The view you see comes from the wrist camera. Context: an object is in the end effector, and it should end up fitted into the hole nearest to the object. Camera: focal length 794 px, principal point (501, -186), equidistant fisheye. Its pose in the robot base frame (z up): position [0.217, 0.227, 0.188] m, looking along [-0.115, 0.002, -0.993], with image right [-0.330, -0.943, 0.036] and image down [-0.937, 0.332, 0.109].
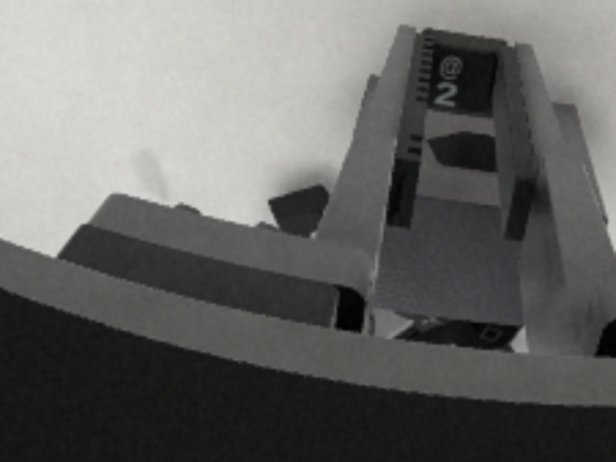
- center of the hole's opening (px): (477, 151)
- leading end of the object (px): (452, 116)
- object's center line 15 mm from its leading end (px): (463, 51)
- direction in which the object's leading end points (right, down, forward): [-0.17, 0.99, 0.02]
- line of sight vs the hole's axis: 60°
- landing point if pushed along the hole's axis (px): (443, 161)
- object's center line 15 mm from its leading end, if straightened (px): (463, 53)
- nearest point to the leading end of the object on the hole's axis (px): (486, 106)
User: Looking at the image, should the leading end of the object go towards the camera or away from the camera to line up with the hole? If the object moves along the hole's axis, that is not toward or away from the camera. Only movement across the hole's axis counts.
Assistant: away
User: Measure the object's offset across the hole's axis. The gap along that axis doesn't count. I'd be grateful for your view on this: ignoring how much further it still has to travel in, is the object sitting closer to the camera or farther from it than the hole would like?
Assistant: closer
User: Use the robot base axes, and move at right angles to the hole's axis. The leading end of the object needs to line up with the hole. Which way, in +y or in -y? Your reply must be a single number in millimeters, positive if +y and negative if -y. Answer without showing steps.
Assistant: -6.6
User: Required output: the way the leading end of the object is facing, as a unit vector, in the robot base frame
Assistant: [-0.87, 0.49, 0.08]
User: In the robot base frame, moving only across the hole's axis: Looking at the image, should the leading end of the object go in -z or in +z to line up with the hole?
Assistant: -z
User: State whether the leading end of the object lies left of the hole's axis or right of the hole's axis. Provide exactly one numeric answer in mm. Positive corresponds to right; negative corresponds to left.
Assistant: -7.0
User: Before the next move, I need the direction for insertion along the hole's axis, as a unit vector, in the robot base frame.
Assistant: [-0.87, 0.49, 0.00]
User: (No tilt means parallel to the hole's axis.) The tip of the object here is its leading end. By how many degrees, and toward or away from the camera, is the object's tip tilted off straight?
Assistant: 5 degrees, toward the camera.
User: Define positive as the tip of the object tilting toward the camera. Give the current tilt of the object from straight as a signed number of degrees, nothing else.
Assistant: 5
